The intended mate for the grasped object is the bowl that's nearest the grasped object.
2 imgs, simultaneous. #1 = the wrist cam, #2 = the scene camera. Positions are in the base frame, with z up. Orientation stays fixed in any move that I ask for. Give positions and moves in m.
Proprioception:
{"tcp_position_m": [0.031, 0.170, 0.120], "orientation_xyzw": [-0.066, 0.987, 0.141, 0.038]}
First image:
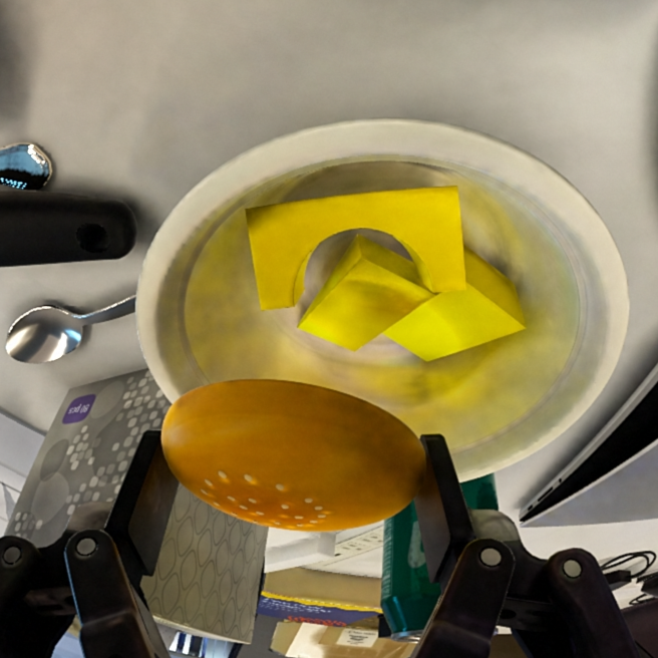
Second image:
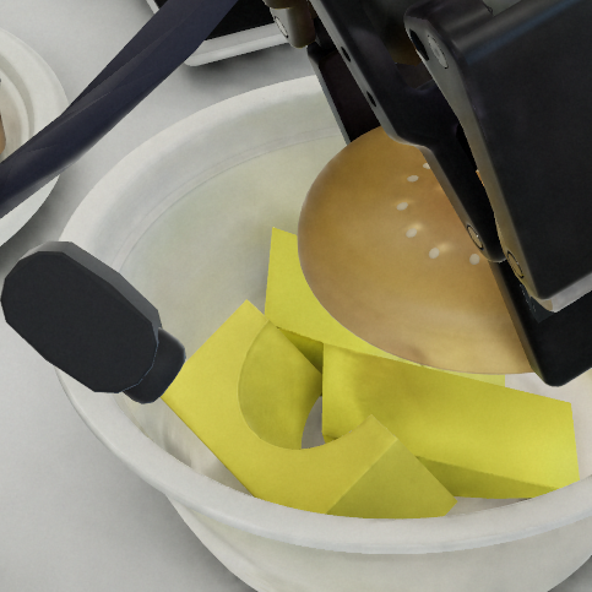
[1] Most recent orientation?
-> [-0.066, 0.987, 0.141, 0.038]

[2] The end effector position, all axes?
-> [0.031, 0.170, 0.120]

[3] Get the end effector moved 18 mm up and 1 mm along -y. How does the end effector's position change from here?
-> [0.000, -0.001, 0.018]
